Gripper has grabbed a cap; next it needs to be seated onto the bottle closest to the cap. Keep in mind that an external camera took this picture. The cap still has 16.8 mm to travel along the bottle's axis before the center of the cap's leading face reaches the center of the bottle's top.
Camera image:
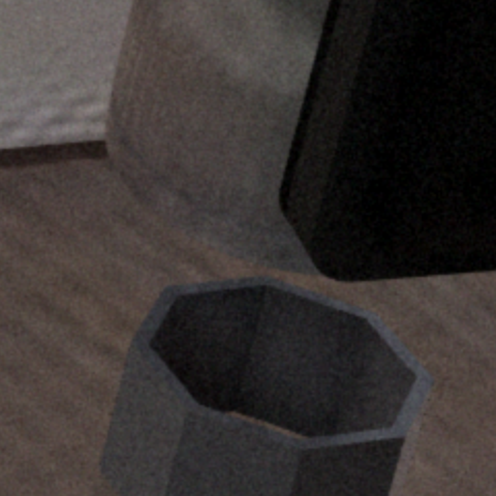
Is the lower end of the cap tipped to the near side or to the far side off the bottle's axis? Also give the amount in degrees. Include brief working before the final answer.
Lower end at (288, 162)
10 mm back along its center line: (314, 65)
If it were straight, that would be at (315, 60)
The difference has a component of 4.0 px to the near side
At about 5.9 px/mm, that's 4.0 / 5.9 = 0.7 mm
Its top leans asin(0.7 / 10) = 4° that way, so its lower end points to the far side
Final answer: Far side, 4°
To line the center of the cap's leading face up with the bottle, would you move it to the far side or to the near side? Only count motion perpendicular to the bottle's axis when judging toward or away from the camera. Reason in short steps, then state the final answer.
Lower end at (288, 162), bottle at (283, 360)
Gap along the axis ≈ 16.8 mm
Pushed straight on, it lands at (244, 328)
Its miss has a component of 21.0 px to the far side
Scale that way ≈ 6.24 px/mm
Offset = 21.0 / 6.24 = 3.4 mm
Final answer: Near side
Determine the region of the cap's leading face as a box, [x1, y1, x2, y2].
[104, 52, 470, 277]
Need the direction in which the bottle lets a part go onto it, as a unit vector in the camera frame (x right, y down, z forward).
[-0.24, 0.82, 0.53]
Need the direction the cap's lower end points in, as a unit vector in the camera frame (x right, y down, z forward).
[-0.23, 0.78, 0.58]
